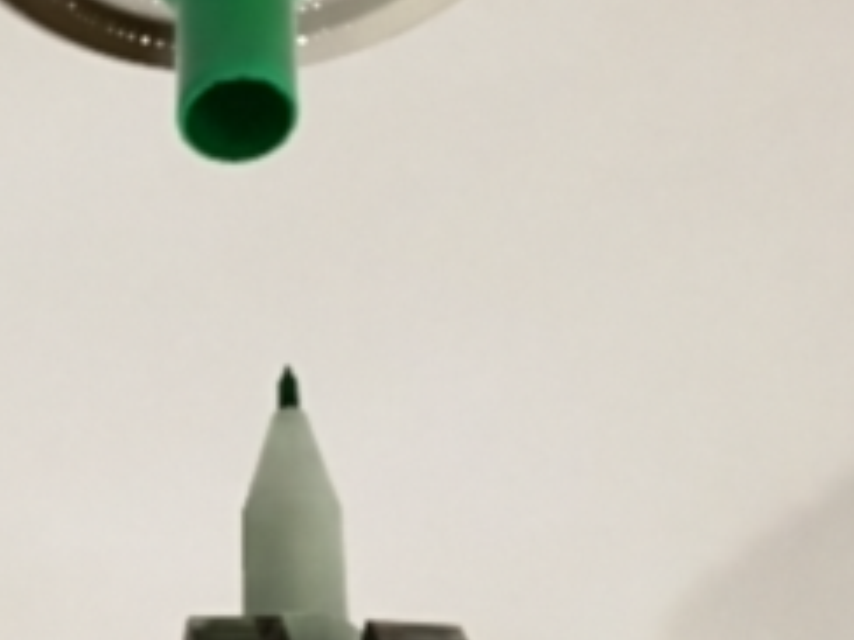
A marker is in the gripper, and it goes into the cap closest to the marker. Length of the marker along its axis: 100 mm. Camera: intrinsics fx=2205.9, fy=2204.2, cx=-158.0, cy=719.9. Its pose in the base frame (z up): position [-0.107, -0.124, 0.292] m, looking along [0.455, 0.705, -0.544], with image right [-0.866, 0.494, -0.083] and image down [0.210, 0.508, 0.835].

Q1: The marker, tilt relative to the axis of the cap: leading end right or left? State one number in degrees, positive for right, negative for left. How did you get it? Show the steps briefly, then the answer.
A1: Leading end at (287, 361)
20 mm back along its center line: (294, 580)
If it were straight, that would be at (293, 549)
The difference has a component of 0.4 px right
At about 12.69 px/mm, that's 0.4 / 12.69 = 0.0 mm
Its back end leans asin(0.0 / 20) = 0° that way
=> 0
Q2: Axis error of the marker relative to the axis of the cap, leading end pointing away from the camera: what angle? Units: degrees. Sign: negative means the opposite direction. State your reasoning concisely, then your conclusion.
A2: If it were straight, the marker would be seen about 48° from end-on
It's seen about 62° from end-on
Its back end leans 62 - 48 = 14° away from the camera, so its leading end points toward the camera
=> -14
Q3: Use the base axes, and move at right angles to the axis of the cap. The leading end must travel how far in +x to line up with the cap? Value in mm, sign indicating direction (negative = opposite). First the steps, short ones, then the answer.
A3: Move right ≈ -3.6 mm, along [-0.94, 0.33, 0.00]
Move away from the camera ≈ -5.3 mm, along [0.33, 0.94, 0.00]
x: -3.6 × -0.94 + -5.3 × 0.33 = 1.6 mm
=> 1.6
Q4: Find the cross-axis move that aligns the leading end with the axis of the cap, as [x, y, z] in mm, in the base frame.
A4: [1.6, -6.2, 0.0]
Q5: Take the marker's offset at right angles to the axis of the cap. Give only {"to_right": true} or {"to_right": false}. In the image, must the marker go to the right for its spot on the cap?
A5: {"to_right": false}
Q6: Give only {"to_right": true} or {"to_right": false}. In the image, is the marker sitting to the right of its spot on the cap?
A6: {"to_right": true}
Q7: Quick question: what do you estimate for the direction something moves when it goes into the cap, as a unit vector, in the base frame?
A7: [0.00, 0.00, -1.00]
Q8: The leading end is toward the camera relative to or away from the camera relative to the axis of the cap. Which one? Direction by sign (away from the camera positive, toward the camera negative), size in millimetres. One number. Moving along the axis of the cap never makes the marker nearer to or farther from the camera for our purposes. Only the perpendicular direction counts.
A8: 5.3
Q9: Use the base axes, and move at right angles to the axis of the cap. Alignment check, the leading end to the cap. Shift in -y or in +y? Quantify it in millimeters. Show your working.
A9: Move right ≈ -3.6 mm, along [-0.94, 0.33, 0.00]
Move away from the camera ≈ -5.3 mm, along [0.33, 0.94, 0.00]
y: -3.6 × 0.33 + -5.3 × 0.94 = -6.2 mm
=> -y, 6.2 mm
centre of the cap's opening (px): (237, 120)
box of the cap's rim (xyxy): [184, 78, 291, 160]
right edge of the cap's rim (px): (291, 116)
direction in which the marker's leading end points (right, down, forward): [0.03, -0.95, 0.32]
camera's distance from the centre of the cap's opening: 20.6 cm
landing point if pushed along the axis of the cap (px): (279, 162)
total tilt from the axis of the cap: 14 degrees
